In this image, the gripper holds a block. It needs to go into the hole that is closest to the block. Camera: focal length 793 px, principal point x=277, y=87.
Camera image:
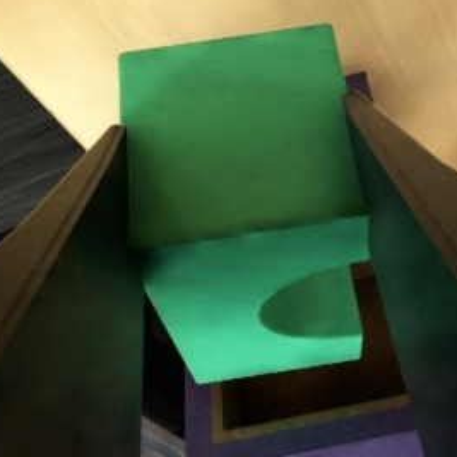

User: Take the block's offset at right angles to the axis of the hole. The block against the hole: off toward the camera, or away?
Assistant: away
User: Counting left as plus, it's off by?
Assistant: 4 mm
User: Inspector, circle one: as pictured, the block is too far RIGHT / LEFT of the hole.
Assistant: Left
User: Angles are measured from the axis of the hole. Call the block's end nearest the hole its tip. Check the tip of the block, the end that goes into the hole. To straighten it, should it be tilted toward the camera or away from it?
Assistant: Toward the camera
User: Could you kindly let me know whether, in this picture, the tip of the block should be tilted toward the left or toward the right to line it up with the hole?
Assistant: The tip should be tilted toward the right.
